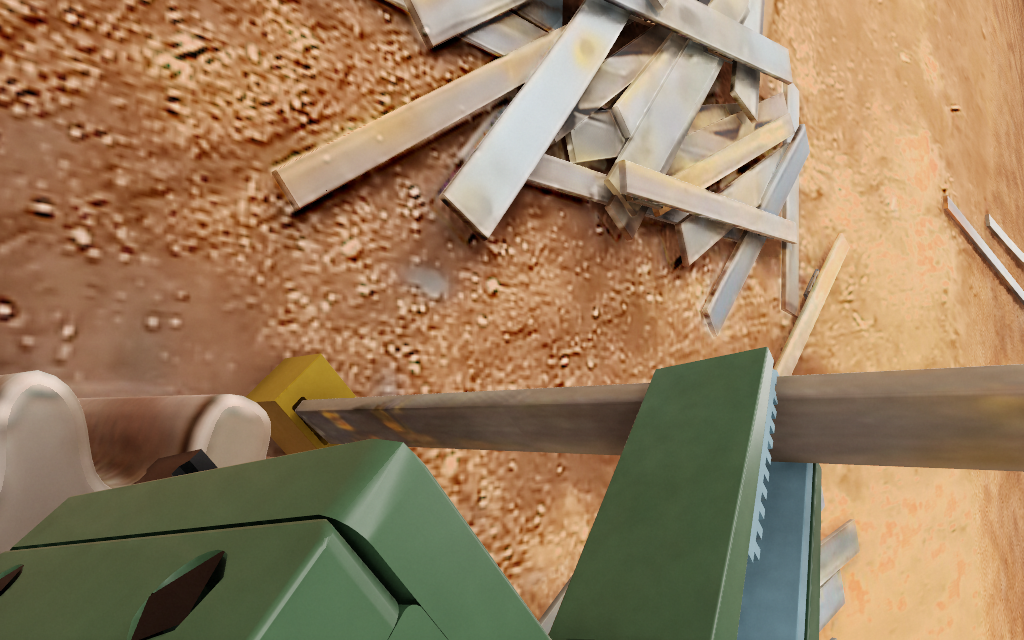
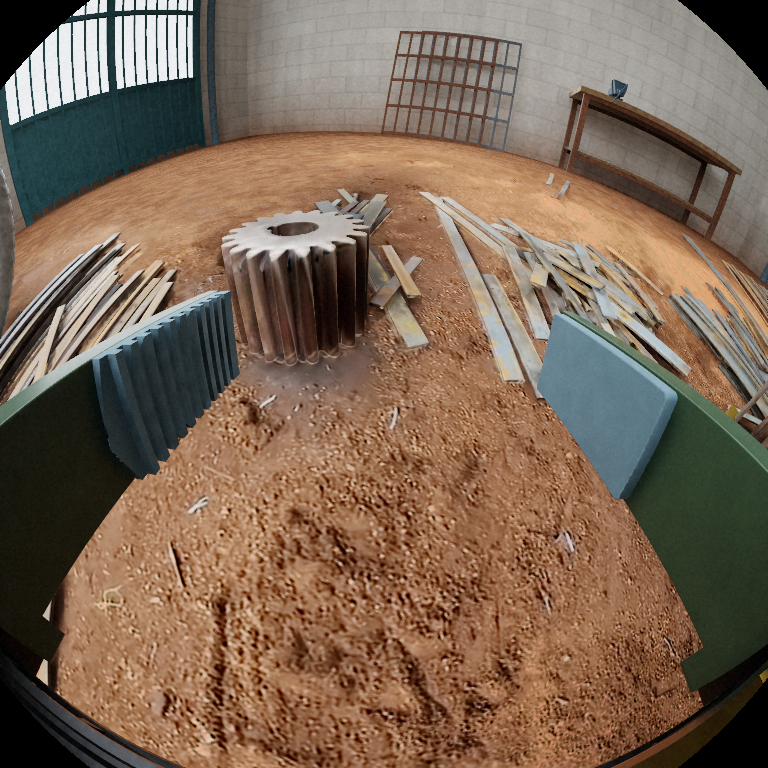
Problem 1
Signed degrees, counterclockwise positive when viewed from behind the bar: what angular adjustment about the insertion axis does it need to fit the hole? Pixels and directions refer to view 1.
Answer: -6

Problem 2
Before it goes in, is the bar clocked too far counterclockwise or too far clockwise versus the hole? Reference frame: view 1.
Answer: counterclockwise

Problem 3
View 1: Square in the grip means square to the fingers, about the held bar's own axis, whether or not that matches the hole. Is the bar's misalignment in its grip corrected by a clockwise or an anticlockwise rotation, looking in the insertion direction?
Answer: Clockwise

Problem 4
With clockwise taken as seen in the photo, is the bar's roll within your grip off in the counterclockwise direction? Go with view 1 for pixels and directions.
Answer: Yes
